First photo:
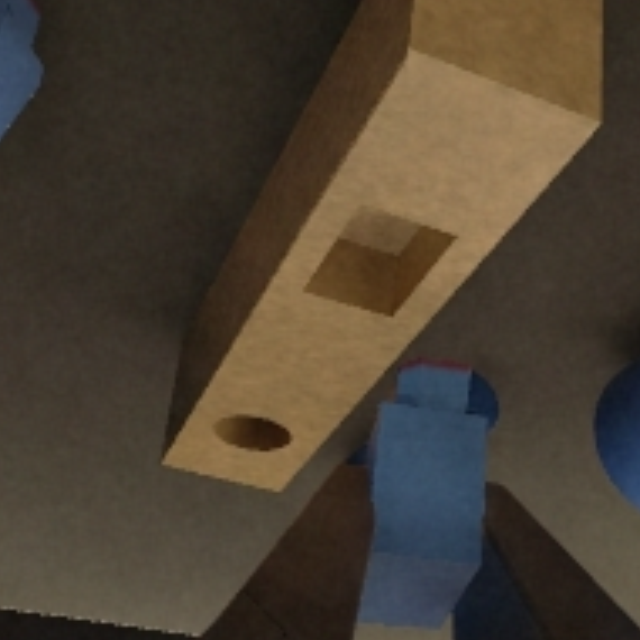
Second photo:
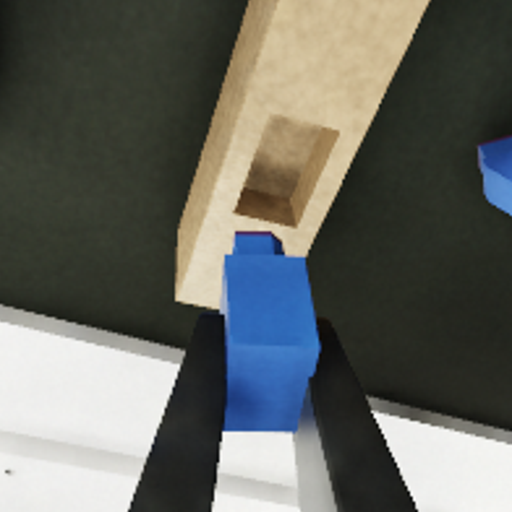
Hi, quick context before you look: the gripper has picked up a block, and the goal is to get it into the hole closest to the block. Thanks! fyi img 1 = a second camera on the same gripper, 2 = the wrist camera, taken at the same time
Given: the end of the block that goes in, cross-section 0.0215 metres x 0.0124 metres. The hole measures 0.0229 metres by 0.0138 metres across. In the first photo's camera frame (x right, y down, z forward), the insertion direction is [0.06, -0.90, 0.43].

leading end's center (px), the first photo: (422, 395)
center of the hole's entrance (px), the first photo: (377, 264)
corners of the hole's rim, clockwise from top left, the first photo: (360, 203), (459, 235), (391, 318), (302, 291)
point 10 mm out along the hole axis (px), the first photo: (370, 327)
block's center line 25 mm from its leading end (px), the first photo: (409, 579)
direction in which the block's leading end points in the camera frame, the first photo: [0.05, -0.87, 0.48]
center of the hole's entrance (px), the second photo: (284, 174)
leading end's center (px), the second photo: (253, 268)
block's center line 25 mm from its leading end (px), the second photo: (264, 382)
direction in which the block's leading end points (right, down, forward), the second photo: [-0.04, -0.73, 0.68]
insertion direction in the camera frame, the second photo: [-0.04, -0.69, 0.72]
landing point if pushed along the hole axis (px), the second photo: (246, 197)
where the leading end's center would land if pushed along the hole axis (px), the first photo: (434, 249)

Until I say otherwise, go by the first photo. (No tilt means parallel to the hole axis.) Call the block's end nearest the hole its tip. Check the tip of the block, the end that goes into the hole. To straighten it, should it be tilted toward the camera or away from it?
Toward the camera

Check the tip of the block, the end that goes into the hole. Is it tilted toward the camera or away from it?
Away from it

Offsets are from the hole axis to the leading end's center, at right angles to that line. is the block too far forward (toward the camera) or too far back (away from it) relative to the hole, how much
too far forward, 4.8 mm

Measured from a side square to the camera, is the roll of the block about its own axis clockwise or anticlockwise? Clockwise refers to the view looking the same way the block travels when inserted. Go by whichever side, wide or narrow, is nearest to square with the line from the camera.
clockwise

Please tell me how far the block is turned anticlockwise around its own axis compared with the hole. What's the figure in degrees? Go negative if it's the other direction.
13

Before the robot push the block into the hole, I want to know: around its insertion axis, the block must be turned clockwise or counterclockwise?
Clockwise

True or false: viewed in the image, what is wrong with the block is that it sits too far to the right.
True
